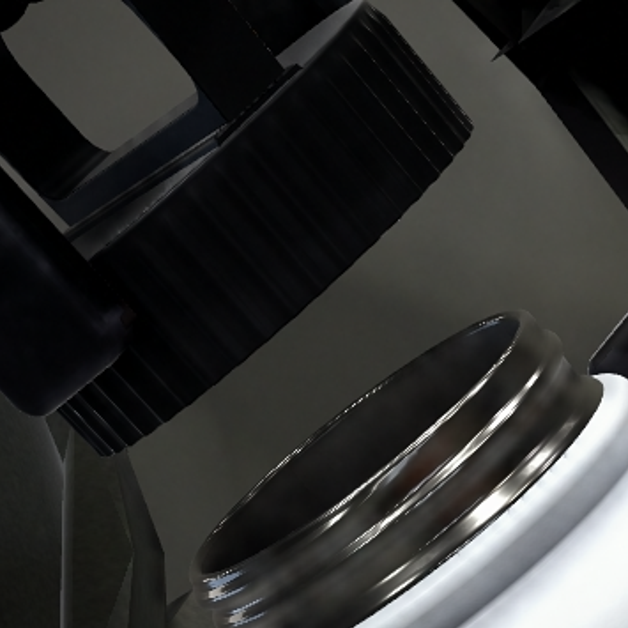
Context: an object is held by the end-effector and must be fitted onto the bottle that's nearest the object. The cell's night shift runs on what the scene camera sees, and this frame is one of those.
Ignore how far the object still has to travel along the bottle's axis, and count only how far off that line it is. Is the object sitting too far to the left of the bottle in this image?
No

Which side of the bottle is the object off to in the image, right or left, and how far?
Right, 5.4 mm

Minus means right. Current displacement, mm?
-5.4 mm

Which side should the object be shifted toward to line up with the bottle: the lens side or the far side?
the lens side

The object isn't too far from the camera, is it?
Yes, it is.

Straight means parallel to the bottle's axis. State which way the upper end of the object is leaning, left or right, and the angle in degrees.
Left, 3.8 degrees
